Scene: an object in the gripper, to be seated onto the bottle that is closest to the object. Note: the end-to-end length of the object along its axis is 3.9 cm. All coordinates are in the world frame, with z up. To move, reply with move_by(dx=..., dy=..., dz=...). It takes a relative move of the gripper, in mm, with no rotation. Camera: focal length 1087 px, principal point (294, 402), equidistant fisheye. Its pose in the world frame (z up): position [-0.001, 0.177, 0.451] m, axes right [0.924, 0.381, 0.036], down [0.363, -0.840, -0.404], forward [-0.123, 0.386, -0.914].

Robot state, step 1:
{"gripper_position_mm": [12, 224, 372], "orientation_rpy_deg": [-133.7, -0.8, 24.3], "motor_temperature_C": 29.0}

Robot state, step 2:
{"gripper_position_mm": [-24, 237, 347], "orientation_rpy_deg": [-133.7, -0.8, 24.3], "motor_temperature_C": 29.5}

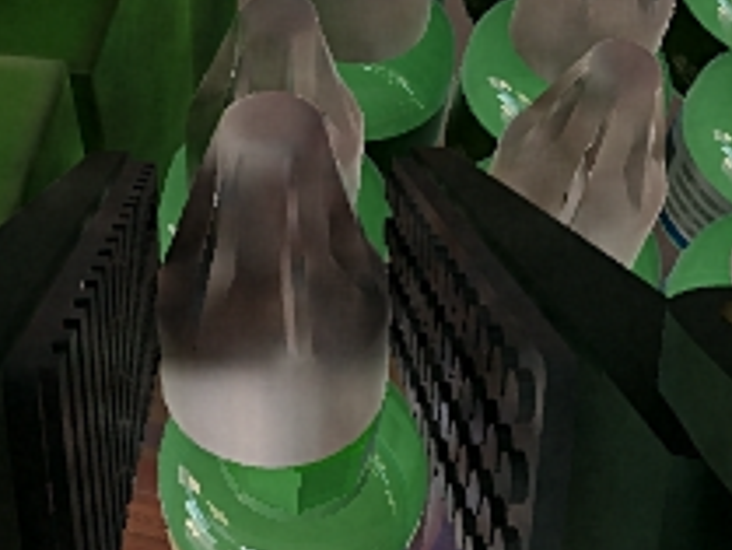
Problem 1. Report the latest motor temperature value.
29.5 C
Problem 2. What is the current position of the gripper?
[-24, 237, 347]
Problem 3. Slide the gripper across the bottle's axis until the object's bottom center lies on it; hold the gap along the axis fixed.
move_by(dx=3, dy=1, dz=0)
